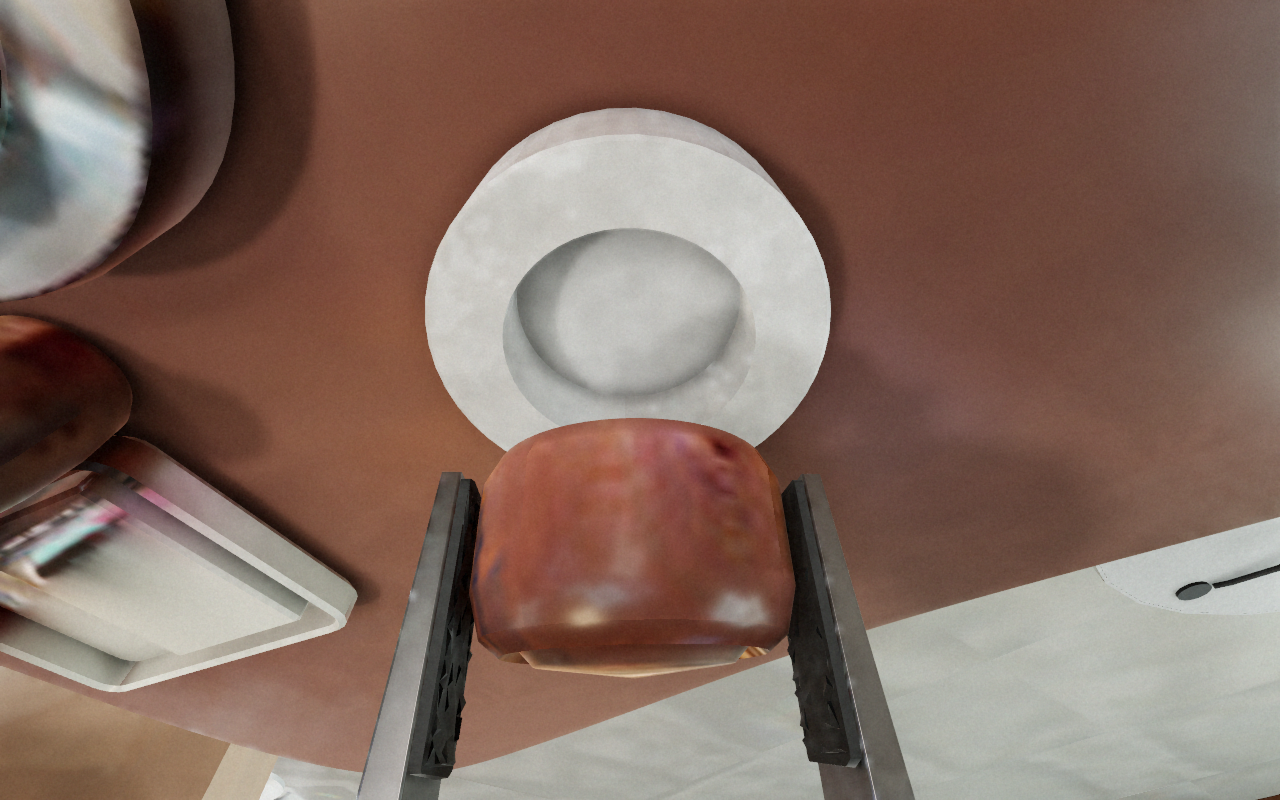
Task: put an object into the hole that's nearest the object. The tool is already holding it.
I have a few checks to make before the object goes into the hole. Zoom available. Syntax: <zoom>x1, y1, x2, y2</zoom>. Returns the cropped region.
<zoom>160, 40, 920, 800</zoom>
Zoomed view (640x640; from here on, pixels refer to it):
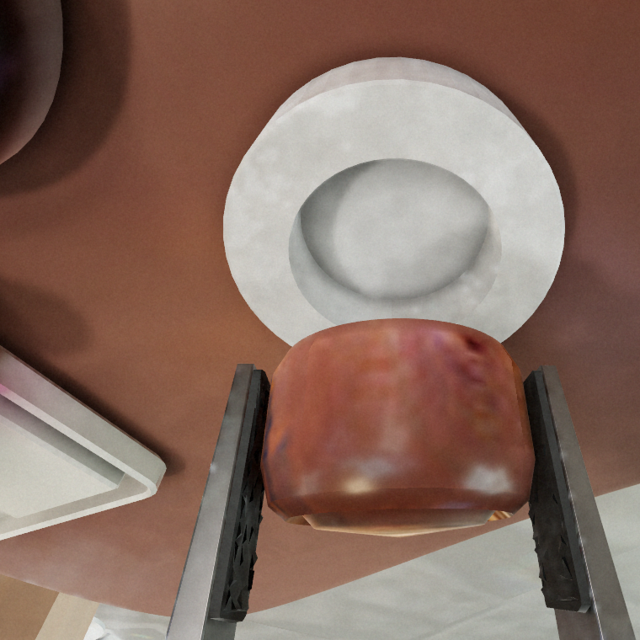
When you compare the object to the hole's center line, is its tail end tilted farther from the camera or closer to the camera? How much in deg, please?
22.1° farther
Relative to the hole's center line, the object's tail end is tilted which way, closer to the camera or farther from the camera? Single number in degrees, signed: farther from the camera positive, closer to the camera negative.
22.1
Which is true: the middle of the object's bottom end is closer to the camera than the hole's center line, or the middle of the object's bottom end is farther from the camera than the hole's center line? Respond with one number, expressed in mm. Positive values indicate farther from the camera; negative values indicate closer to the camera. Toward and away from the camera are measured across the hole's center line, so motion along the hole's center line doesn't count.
9.7
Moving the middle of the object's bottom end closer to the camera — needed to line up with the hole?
Yes
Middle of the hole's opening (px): (395, 262)
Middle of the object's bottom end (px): (397, 369)
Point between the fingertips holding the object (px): (398, 386)
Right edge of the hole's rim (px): (500, 260)
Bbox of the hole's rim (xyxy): [288, 158, 501, 340]
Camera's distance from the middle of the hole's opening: 15.5 cm
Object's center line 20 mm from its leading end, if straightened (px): (398, 427)
